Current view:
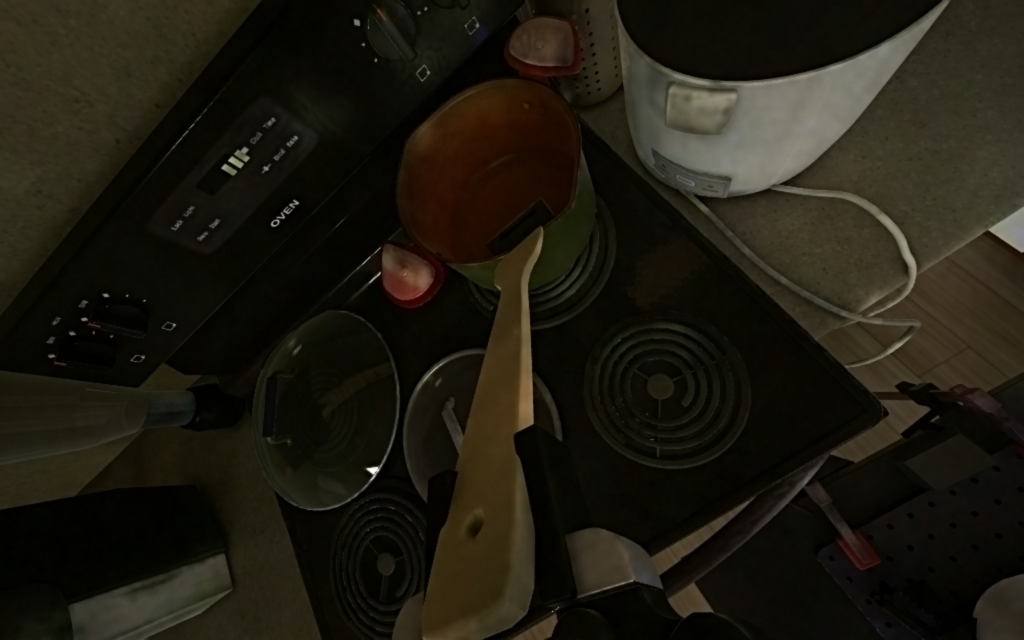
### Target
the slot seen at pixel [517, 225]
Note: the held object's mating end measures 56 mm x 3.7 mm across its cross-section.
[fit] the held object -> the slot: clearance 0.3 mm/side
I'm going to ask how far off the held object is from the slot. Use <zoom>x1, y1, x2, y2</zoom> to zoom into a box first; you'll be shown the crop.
<zoom>440, 140, 610, 310</zoom>
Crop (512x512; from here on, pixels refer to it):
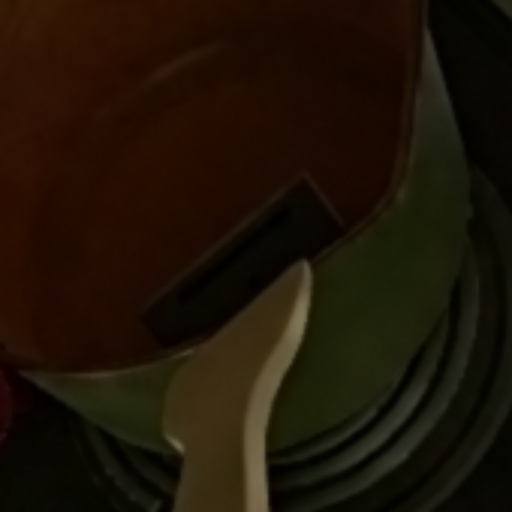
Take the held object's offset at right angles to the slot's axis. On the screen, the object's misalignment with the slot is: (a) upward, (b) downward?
(b) downward
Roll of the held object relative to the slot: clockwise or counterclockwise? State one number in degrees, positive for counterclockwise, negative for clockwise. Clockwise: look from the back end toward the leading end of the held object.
3
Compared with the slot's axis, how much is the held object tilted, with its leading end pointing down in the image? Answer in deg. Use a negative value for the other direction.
-1
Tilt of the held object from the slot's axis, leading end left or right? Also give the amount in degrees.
Left, 1°
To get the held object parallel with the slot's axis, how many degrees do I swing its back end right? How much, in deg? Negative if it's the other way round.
-1
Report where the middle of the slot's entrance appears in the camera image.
[233, 256]
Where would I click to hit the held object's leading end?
[240, 315]
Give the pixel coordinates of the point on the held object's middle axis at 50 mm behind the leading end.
[234, 359]
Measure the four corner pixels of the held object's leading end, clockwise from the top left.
[184, 361], [294, 262], [298, 267], [189, 366]
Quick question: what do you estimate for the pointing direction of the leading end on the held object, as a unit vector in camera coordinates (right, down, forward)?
[0.05, -0.44, 0.90]
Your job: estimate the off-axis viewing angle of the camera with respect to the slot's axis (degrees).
10°
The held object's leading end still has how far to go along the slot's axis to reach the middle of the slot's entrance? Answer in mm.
Unclear when looking along the axis: roughly 68 to 111 mm. A side view would settle it.
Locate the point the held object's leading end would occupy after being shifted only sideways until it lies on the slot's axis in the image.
[216, 303]
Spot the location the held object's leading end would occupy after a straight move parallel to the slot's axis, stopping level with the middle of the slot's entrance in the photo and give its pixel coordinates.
[252, 266]
